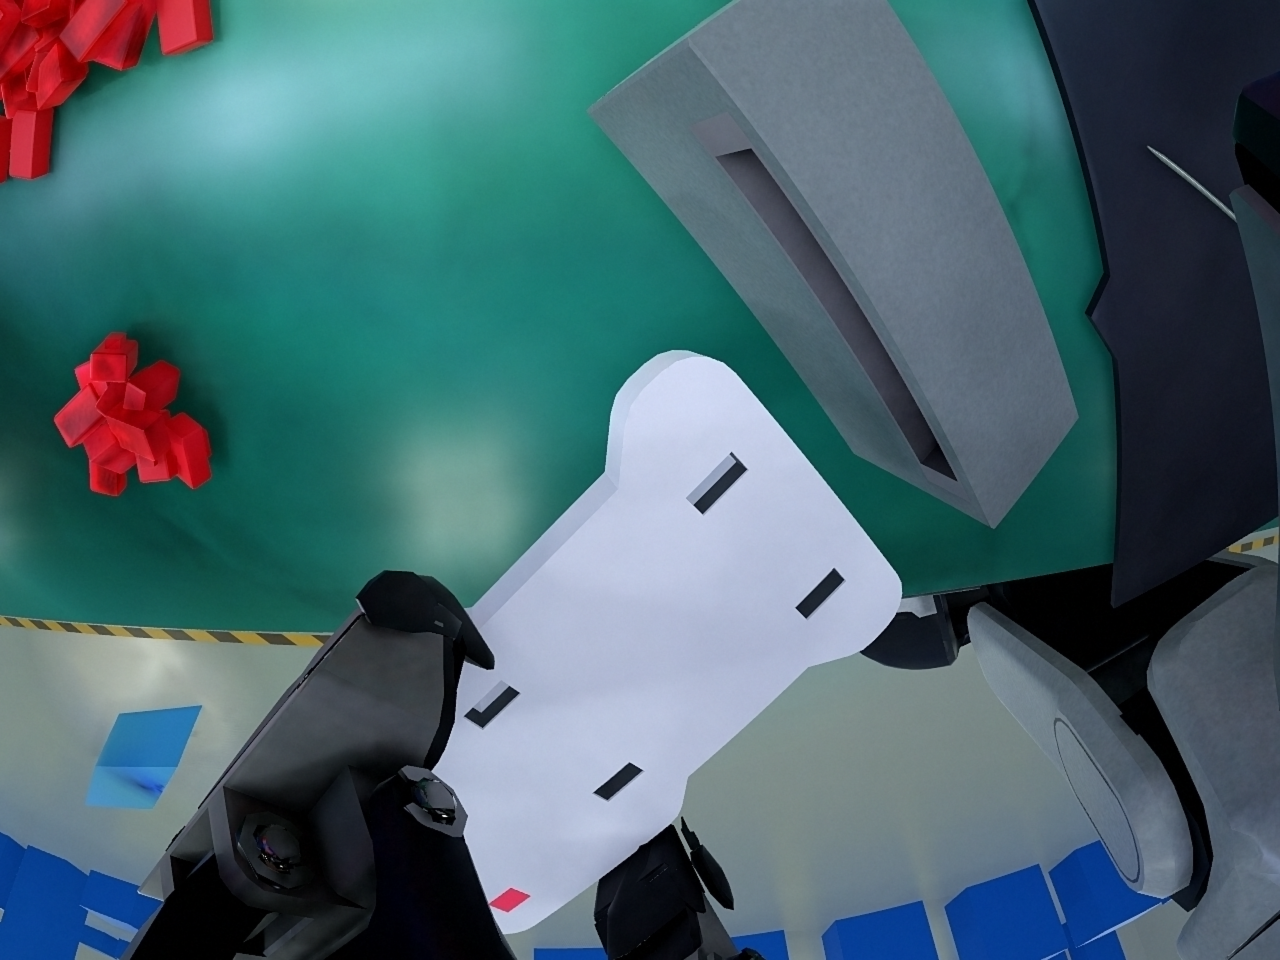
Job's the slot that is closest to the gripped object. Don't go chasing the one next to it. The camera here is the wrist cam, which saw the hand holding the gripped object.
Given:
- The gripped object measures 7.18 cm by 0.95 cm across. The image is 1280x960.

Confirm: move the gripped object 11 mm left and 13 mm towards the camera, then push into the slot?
Not yet. Roll the gripped object 5.4° clockwise, as seen from its rear end. Then make that move, and slide it straight in.
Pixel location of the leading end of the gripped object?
(815, 478)
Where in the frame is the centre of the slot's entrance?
(858, 335)
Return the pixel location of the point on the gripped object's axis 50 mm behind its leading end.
(618, 672)
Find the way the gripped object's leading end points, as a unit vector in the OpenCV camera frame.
[0.70, -0.71, -0.03]
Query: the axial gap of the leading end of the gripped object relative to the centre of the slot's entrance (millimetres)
20 mm
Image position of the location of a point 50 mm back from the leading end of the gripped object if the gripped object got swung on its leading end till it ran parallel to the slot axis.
(619, 674)
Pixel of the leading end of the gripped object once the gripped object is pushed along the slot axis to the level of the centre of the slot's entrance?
(887, 399)
